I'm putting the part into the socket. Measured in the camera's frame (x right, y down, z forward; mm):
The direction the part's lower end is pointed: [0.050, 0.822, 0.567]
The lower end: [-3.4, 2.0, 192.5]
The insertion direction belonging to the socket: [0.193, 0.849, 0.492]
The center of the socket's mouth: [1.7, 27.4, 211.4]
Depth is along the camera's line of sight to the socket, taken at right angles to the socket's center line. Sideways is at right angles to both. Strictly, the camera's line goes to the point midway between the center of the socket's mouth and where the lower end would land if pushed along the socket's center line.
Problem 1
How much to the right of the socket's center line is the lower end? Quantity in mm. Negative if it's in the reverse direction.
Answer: 0.5
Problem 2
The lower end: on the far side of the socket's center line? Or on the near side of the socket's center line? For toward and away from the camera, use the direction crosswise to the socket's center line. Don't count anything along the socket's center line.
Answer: Near side
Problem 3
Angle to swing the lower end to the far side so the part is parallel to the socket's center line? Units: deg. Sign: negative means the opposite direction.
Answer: -6
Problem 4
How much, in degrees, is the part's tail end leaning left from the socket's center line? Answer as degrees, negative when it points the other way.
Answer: -8
